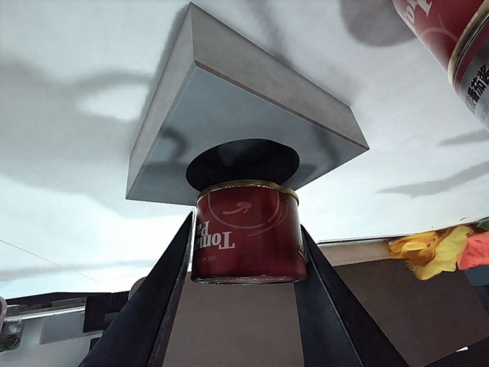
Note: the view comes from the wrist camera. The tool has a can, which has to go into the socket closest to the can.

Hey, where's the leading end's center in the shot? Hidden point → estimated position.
(247, 203)
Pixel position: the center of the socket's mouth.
(243, 174)
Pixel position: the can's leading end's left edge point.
(197, 205)
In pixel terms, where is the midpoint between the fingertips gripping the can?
(249, 221)
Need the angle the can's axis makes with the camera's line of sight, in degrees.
67.4 degrees
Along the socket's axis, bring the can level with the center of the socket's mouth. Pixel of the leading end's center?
(244, 187)
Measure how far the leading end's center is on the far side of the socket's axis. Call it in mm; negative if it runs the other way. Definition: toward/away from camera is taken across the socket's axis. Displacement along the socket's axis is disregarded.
+16.0
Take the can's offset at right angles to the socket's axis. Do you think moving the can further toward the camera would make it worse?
No
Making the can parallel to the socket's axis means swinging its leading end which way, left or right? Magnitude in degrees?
left, 7.3 degrees
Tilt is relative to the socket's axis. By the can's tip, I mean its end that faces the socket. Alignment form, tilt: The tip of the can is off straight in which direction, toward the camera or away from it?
The tip is off straight by 2.2° away from the camera.
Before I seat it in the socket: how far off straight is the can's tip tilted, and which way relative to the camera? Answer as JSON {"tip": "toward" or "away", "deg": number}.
{"tip": "away", "deg": 2.2}
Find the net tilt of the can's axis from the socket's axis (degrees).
7.6 degrees
